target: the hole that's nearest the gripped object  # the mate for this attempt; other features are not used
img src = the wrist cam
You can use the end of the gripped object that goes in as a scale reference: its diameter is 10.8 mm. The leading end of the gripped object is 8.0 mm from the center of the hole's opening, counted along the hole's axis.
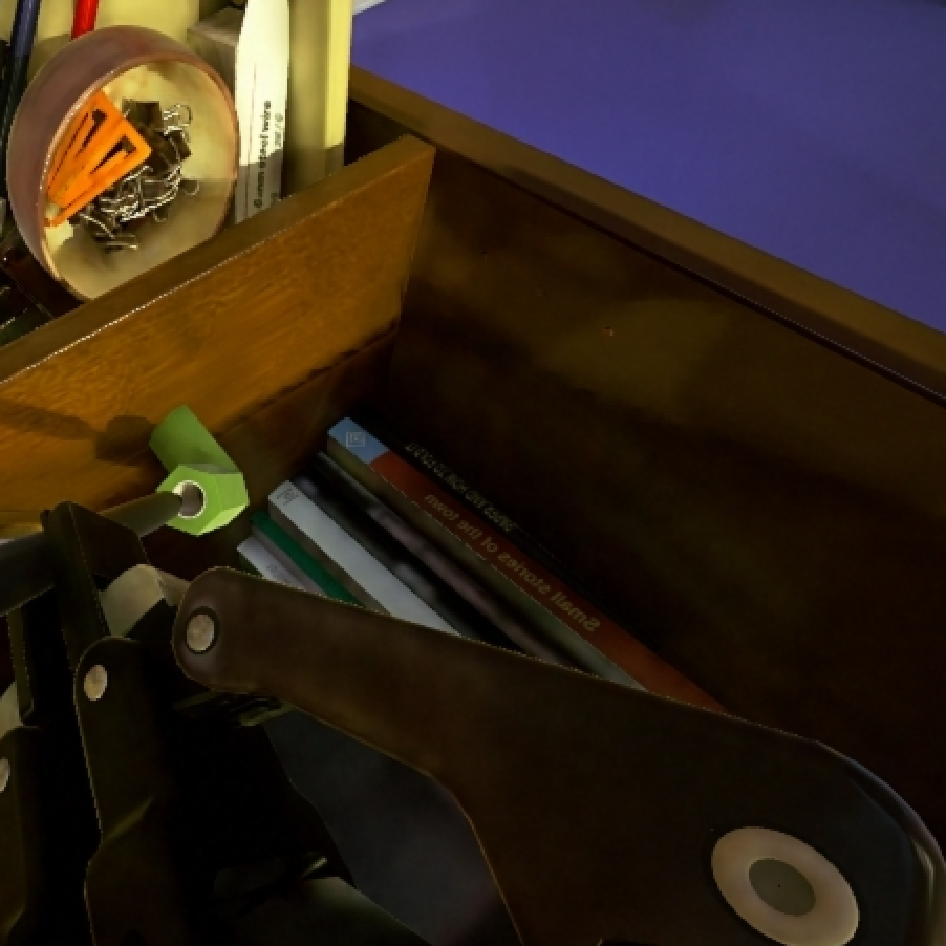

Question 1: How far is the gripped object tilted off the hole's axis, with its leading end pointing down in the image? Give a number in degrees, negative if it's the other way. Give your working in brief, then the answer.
Leading end at [175, 501]
50 mm back along its center line: [116, 527]
If it were straight, that would be at [103, 513]
The difference has a component of 15.5 px down in the image
At about 3.73 px/mm, that's 15.5 / 3.73 = 4.2 mm
Its back end leans asin(4.2 / 50) = 5° that way, so its leading end points up in the image
So: -5
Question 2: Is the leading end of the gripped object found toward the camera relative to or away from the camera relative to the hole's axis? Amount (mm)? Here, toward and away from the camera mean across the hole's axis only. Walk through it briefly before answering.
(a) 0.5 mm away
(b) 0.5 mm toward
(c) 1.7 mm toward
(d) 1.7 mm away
Leading end at [175, 501], hole at [188, 499]
Gap along the axis ≈ 8.0 mm
Pushed straight in, it lands at [184, 499]
Its miss has a component of 4.2 px away from the camera
Scale that way ≈ 2.46 px/mm
Offset = 4.2 / 2.46 = 1.7 mm
So: d
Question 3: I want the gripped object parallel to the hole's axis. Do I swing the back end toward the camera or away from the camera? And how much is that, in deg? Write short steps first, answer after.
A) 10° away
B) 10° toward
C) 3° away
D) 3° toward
Leading end at [175, 501]
50 mm back along its center line: [116, 527]
If it were straight, that would be at [103, 513]
The difference has a component of 10.0 px toward the camera
At about 3.31 px/mm, that's 10.0 / 3.31 = 3.0 mm
Its back end leans asin(3.0 / 50) = 3° that way, so its leading end points away from the camera
So: C
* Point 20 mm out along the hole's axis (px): [166, 503]
